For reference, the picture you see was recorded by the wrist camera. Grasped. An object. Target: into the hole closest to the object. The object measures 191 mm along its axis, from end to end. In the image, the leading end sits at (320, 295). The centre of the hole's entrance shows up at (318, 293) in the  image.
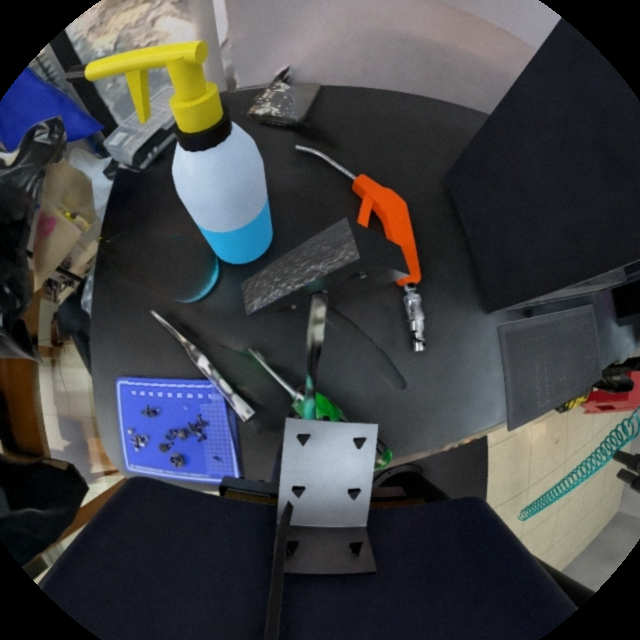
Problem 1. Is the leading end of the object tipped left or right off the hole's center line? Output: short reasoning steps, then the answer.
Leading end at (320, 295)
50 mm back along its center line: (310, 365)
If it were straight, that would be at (338, 364)
The difference has a component of 26.5 px left
At about 1.45 px/mm, that's 26.5 / 1.45 = 18.3 mm
Its back end leans asin(18.3 / 50) = 21° that way, so its leading end points right
So: right

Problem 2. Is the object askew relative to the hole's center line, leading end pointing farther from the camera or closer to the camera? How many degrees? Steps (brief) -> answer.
If it were straight, the object would be seen about 77° from end-on
It's seen about 74° from end-on
Its back end leans 77 - 74 = 3° closer to the camera, so its leading end points farther from the camera
So: 3° farther

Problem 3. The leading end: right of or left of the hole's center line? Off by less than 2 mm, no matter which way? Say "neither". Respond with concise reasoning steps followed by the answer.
Leading end at (320, 295), hole at (318, 293)
Gap along the axis ≈ 4.2 mm
Pushed straight in, it lands at (318, 290)
Its miss has a component of 0.9 px right
Scale that way ≈ 1.36 px/mm
Offset = 0.9 / 1.36 = 0.7 mm
So: neither

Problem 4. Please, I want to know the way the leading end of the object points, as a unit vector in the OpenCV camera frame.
[0.13, -0.97, 0.19]

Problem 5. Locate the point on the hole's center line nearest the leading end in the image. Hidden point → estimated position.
(320, 299)
